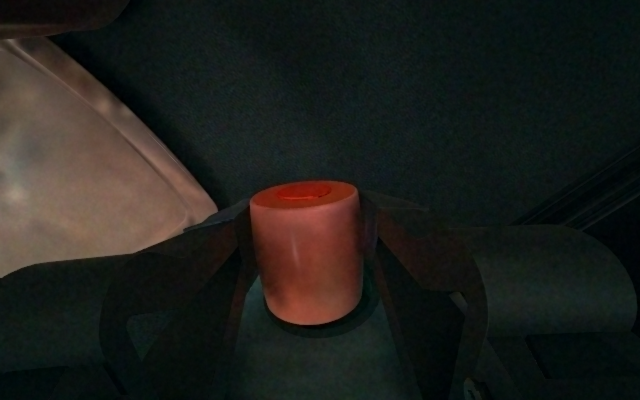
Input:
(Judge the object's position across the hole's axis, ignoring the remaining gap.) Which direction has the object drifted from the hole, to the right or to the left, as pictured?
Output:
It has drifted to the left.
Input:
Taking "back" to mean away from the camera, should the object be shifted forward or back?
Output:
back
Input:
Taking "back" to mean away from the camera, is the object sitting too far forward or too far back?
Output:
too far forward
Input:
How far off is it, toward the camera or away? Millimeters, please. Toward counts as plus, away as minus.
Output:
+9 mm
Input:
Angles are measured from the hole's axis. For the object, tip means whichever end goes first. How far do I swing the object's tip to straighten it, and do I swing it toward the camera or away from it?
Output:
10.3°, away from the camera
